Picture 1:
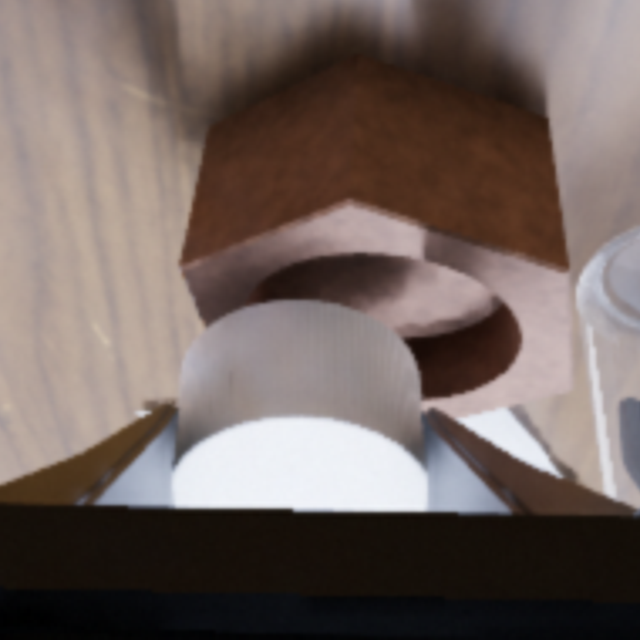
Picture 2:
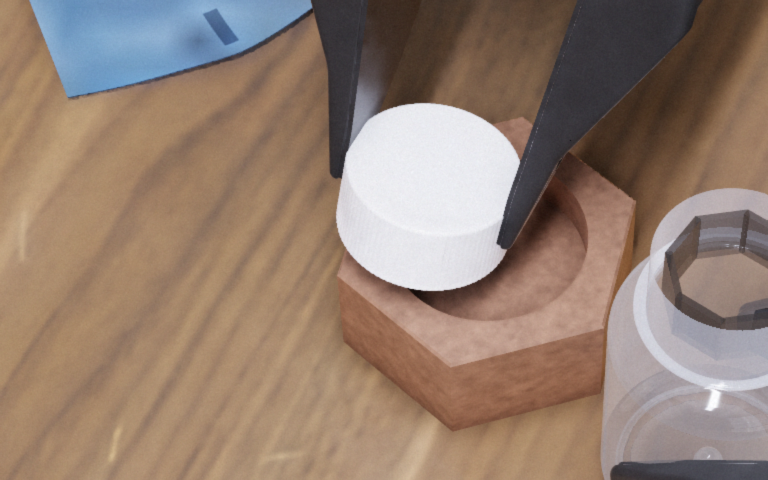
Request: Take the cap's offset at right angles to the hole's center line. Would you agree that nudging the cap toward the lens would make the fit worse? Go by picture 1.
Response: No
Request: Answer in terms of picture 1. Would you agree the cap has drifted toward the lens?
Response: No
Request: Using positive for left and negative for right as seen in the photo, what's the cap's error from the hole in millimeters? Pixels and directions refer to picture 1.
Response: +12.0 mm
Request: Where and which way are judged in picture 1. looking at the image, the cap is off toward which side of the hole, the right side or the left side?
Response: the left side
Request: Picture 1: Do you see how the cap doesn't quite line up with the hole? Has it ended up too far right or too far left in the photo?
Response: It's ended up too far left.
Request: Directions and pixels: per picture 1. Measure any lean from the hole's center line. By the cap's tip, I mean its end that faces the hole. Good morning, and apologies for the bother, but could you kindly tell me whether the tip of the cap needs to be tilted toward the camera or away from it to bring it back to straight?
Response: Toward
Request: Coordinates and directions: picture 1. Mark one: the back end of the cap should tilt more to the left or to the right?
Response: left
